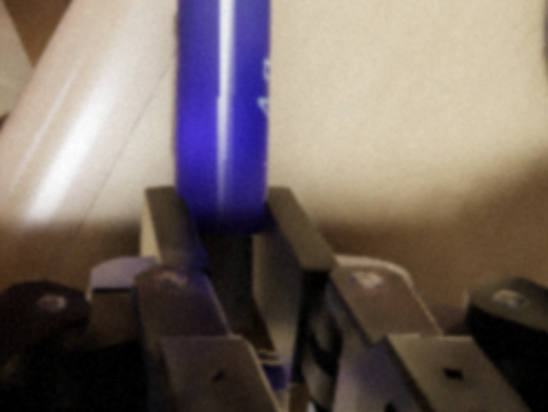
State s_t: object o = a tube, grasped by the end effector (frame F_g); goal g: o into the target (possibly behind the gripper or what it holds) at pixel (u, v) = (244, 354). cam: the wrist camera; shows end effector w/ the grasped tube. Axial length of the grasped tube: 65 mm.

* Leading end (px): (217, 324)
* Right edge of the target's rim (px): (284, 359)
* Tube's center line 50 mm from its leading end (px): (223, 66)
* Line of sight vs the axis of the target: 81.8°
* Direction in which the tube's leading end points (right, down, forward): [-0.02, 1.00, 0.00]
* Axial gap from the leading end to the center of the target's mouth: 0.55 cm
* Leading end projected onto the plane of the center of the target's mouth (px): (215, 352)

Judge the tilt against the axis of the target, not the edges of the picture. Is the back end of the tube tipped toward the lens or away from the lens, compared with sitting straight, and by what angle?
Toward the lens, 4.3°

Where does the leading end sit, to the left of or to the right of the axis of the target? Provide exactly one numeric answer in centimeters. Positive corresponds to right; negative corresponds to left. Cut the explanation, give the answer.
-0.55

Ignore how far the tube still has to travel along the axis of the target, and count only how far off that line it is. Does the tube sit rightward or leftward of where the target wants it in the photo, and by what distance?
Leftward, 5.5 mm

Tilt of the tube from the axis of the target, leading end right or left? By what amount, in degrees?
Right, 3.4°

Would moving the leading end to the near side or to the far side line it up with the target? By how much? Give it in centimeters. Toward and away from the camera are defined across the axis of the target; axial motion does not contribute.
Unclear from this view: somewhere between 0.60 cm to the near side and 0.70 cm to the far side. A closer look or another angle would help.
